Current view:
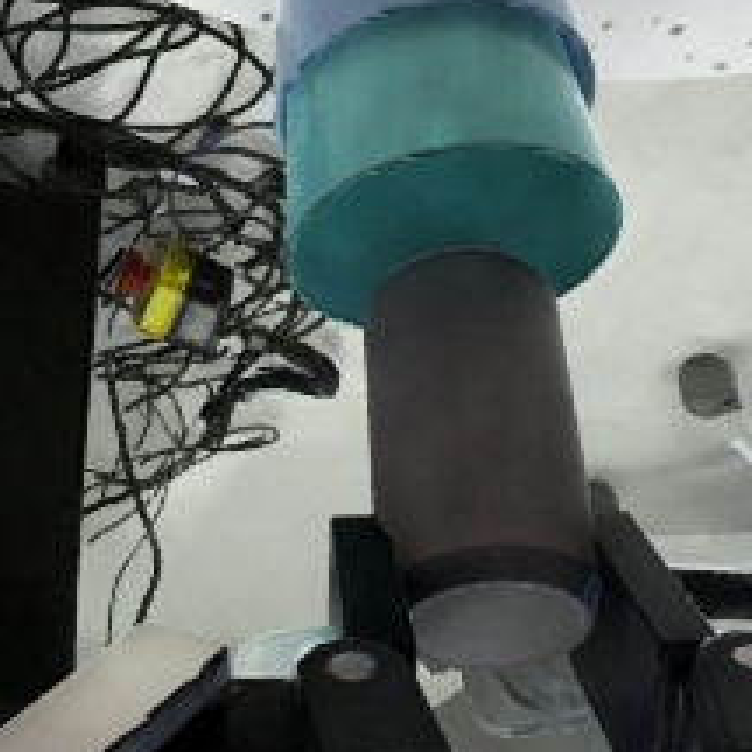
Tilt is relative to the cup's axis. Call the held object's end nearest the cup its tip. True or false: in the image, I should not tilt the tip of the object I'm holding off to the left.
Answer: False
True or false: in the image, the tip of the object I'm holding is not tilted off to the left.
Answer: True
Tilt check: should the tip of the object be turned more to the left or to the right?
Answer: left
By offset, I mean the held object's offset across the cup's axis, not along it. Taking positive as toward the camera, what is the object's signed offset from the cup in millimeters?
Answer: -6 mm
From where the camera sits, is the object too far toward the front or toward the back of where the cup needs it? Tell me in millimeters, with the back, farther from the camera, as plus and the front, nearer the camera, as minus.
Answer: +6 mm
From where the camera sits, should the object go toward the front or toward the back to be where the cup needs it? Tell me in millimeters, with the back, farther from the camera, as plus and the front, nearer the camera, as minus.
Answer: -6 mm
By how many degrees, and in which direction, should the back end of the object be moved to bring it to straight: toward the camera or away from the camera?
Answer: 10°, away from the camera
